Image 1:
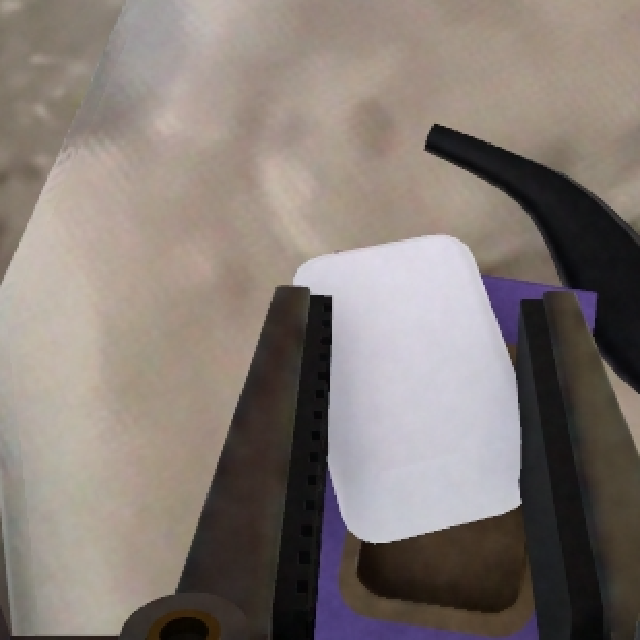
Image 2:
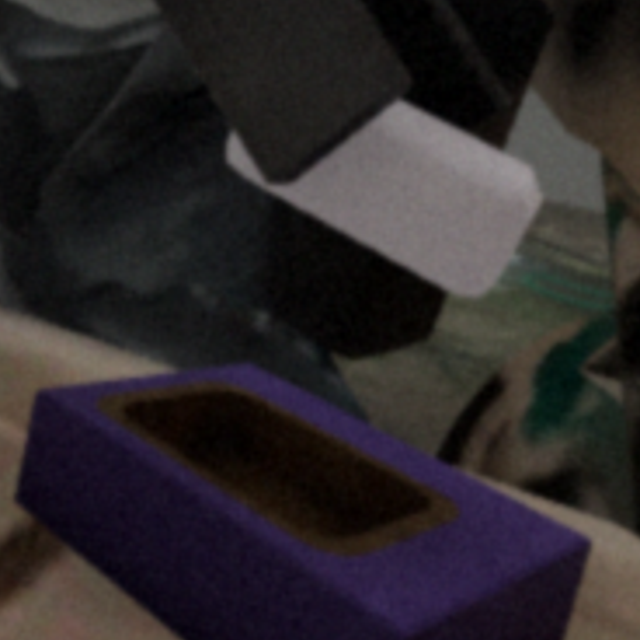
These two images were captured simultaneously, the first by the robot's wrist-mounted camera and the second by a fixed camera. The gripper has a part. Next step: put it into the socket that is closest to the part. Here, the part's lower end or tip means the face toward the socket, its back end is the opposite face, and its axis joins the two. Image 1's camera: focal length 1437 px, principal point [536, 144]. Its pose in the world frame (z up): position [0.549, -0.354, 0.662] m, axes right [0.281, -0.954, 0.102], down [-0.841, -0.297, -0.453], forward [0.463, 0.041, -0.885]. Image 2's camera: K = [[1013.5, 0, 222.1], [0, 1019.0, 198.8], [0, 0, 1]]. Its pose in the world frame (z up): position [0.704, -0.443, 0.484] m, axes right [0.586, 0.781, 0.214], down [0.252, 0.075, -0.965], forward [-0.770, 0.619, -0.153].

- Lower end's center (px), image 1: [408, 410]
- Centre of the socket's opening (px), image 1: [455, 476]
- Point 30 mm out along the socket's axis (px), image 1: [465, 424]
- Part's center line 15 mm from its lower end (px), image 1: [412, 351]
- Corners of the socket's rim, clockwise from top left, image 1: [395, 345], [551, 370], [519, 618], [349, 591]
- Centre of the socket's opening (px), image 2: [271, 453]
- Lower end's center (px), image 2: [361, 219]
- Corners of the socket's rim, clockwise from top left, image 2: [106, 406], [232, 387], [445, 503], [325, 546]
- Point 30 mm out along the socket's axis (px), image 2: [320, 246]
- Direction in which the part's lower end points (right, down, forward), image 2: [-0.40, 0.87, 0.30]
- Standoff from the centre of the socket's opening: 34 mm
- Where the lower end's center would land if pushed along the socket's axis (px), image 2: [306, 443]
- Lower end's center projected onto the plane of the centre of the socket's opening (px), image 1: [403, 470]
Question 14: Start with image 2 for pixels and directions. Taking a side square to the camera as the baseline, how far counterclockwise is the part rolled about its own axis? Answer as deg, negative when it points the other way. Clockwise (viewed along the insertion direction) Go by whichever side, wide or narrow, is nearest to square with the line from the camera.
-8
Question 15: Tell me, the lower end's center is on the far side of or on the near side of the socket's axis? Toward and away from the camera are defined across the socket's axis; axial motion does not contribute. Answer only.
Far side
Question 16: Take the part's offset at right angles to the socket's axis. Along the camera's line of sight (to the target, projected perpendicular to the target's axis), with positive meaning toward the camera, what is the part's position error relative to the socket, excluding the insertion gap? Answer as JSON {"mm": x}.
{"mm": -7}
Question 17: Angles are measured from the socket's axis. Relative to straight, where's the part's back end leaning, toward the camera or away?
It's leaning toward the camera.
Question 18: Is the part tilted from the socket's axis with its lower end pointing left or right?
Left
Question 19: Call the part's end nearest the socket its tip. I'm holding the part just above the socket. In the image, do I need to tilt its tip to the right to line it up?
Yes
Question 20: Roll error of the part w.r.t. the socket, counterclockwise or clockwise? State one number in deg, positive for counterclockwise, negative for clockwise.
24
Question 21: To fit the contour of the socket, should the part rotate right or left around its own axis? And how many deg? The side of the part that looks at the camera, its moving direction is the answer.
Left, 24 deg
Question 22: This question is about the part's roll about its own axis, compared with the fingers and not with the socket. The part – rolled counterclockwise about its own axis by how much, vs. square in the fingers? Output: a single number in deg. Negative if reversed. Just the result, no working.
15
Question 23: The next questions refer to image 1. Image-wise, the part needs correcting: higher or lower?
Lower
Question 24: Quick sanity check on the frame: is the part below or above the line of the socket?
Above
